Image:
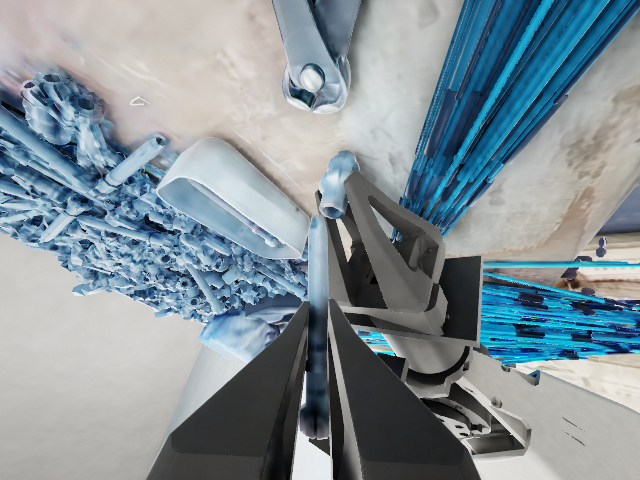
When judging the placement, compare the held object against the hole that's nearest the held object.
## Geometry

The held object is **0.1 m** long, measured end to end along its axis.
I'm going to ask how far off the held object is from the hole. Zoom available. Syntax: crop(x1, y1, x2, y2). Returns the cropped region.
crop(240, 180, 360, 300)
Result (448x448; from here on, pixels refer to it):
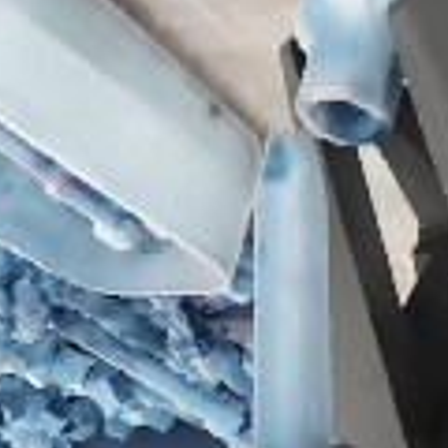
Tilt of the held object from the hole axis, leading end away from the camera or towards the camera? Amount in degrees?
Towards, 9°
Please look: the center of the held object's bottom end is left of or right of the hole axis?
Left
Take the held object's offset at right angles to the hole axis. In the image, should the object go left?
No
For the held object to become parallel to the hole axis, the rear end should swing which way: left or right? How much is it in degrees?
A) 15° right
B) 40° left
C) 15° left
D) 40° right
C
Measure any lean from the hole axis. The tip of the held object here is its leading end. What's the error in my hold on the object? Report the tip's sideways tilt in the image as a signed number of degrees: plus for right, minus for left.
-15°
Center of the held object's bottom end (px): (290, 137)
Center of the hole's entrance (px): (342, 119)
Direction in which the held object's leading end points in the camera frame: [-0.01, -0.96, 0.27]
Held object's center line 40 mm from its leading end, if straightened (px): (218, 393)
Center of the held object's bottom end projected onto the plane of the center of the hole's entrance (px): (297, 110)
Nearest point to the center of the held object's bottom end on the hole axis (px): (335, 147)
